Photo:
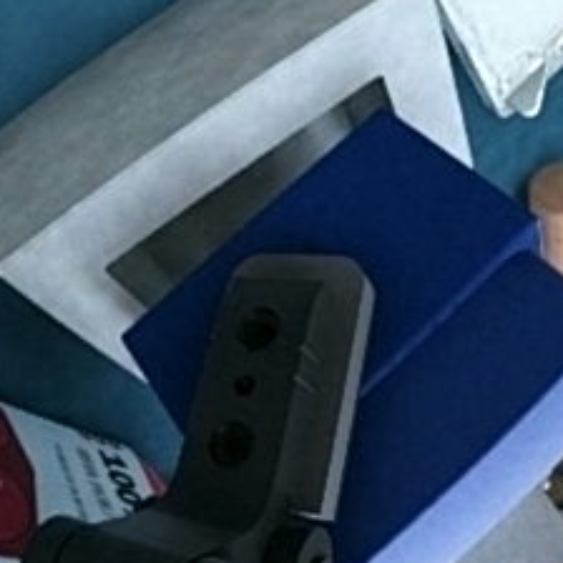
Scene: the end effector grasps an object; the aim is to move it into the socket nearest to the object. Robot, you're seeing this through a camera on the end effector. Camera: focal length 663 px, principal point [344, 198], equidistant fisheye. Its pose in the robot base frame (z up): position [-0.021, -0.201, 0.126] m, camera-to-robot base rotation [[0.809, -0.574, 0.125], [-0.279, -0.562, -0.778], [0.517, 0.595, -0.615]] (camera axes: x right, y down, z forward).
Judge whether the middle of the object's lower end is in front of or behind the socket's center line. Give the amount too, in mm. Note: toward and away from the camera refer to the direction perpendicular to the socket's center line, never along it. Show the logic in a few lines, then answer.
Leading end at [312, 294], socket at [299, 255]
Gap along the axis ≈ 10.1 mm
Pushed straight in, it lands at [290, 264]
Its miss has a component of 1.0 px away from the viewer
Scale that way ≈ 2.67 px/mm
Offset = 1.0 / 2.67 = 0.4 mm
=> behind, 0.4 mm

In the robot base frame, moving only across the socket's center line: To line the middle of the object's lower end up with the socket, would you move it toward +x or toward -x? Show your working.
Move to the right ≈ 2.8 mm, along [1.00, 0.01, 0.00]
Move away from the viewer ≈ -0.4 mm, along [0.01, -1.00, 0.00]
x: 2.8 × 1.0 + -0.4 × 0.01 = 2.8 mm
=> +x

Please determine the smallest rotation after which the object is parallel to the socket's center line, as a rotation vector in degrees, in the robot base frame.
[0, -7, 0]

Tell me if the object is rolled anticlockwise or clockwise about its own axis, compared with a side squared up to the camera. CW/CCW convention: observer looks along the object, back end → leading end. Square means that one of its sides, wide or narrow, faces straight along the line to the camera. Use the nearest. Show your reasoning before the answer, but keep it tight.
Across its leading end, its midline runs from [202, 393] to [419, 196]
Square to the camera, that would run from [205, 395] to [417, 193]
So it's rolled about 3° clockwise
=> clockwise

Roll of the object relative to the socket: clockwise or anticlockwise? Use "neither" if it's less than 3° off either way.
neither

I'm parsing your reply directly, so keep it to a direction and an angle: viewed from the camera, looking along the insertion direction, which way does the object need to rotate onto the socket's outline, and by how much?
clockwise 2°

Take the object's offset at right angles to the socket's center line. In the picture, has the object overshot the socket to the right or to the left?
It has overshot to the left.

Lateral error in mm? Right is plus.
-2.8 mm

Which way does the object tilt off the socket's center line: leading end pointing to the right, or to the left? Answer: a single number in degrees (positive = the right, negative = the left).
-7

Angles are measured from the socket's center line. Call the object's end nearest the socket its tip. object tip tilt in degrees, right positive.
-7

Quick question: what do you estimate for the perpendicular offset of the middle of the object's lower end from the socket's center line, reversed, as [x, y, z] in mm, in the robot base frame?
[2.8, 0.4, 0.0]

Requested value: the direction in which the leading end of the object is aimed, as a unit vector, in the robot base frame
[-0.12, 0.00, -0.99]

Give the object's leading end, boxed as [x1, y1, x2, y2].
[116, 102, 444, 430]

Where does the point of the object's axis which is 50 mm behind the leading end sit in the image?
[475, 460]

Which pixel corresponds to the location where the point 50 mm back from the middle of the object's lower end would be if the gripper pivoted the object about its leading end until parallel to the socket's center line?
[450, 481]
